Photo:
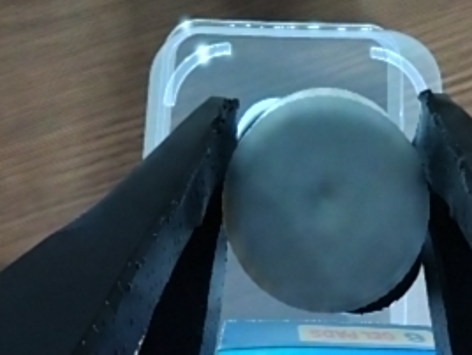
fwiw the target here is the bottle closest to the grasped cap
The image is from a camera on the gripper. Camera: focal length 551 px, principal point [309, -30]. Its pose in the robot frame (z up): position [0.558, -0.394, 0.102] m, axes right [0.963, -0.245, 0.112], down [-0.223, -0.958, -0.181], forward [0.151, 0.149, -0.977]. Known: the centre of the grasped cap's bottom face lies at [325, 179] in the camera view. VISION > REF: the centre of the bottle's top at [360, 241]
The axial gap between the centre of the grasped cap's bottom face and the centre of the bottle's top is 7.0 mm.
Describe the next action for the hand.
Tilt the grasped cap's tail end 8 degrees right, pivoting on its leading end. Move the grasped cap 7 mm right and 12 mm toward the bottom of the picture. Then slide it straight on.
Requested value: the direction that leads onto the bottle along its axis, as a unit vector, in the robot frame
[0.00, 0.00, -1.00]
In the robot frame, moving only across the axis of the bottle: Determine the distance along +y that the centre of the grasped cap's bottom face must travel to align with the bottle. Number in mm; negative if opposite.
-13
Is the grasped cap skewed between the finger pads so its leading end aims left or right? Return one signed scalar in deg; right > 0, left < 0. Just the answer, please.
1
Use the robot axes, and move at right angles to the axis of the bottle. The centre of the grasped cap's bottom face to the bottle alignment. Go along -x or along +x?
+x
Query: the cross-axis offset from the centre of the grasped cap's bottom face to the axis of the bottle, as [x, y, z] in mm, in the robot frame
[4.0, -13.3, 0.0]
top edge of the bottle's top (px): [359, 167]
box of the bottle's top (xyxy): [290, 167, 428, 317]
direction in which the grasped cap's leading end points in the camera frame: [0.03, 0.15, 0.99]
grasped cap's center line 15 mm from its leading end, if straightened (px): [340, 199]
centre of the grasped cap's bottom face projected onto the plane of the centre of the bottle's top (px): [320, 172]
